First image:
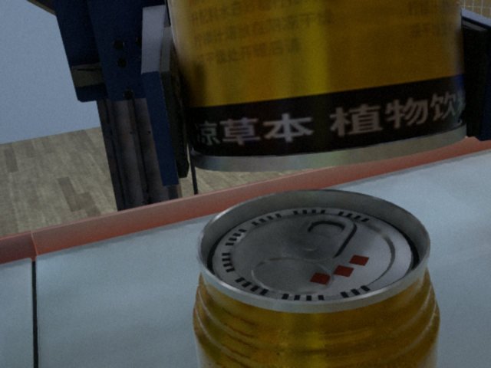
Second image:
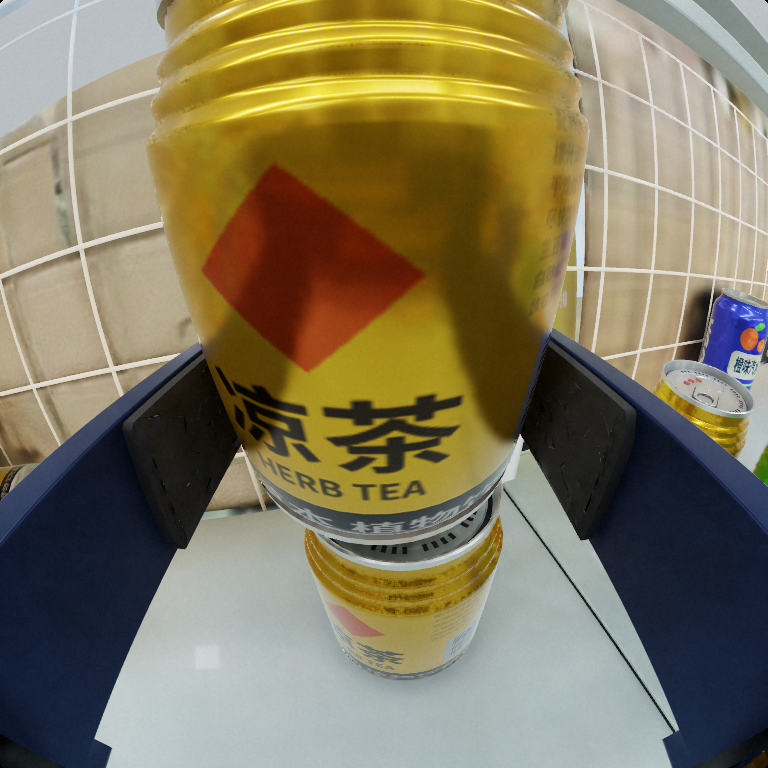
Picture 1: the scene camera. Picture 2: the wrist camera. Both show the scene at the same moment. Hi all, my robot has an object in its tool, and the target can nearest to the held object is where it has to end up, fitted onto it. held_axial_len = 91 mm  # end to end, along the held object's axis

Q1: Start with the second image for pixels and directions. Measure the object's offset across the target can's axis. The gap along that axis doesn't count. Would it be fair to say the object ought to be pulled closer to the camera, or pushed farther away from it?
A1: pushed
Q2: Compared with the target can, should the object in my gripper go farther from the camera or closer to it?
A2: It should go farther from the camera.
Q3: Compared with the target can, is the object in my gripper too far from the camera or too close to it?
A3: It's too close to the camera.
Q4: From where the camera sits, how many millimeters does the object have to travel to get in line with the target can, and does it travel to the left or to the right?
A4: 5.1 mm, to the right
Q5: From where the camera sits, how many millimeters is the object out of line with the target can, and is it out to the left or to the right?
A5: 5.1 mm, to the left
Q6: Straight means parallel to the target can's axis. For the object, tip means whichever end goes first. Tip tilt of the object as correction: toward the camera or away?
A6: As correction, the tip should be tilted 13° toward the camera.
